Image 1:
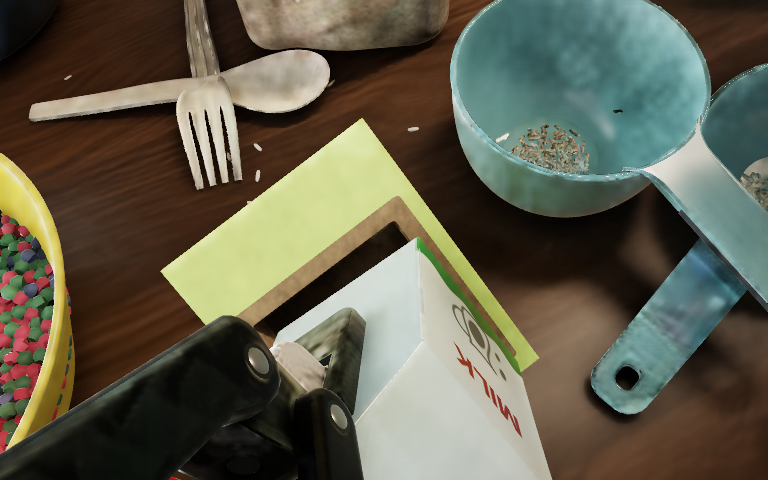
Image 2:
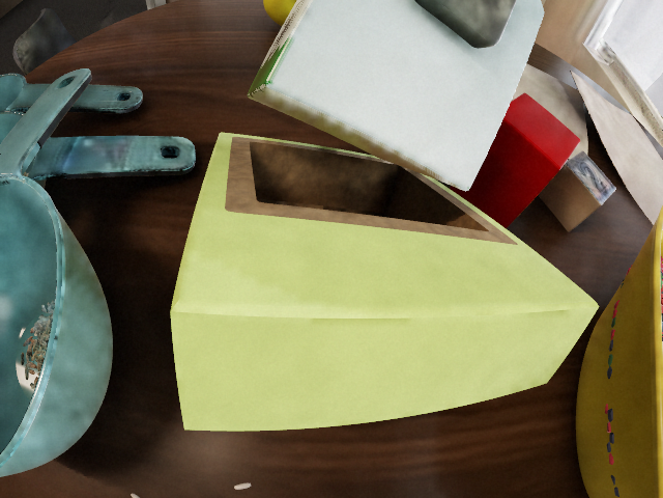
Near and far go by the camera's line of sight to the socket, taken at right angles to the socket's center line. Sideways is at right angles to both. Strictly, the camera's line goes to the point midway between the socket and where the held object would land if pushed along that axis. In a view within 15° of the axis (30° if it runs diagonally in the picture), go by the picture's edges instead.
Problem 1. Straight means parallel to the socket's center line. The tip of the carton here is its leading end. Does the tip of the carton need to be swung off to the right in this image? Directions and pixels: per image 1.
No.
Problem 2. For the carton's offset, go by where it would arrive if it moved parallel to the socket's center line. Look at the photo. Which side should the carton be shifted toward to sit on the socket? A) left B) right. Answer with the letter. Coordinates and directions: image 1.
A
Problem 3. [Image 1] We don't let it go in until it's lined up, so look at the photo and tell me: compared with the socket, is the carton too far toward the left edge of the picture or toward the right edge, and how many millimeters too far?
Toward the right edge, 5.6 mm
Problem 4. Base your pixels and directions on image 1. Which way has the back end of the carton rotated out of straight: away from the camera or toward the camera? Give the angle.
Away from the camera, 11°
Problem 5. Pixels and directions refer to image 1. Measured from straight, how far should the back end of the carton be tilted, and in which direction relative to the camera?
11°, toward the camera
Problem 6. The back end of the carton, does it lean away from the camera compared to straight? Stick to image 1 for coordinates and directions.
Yes
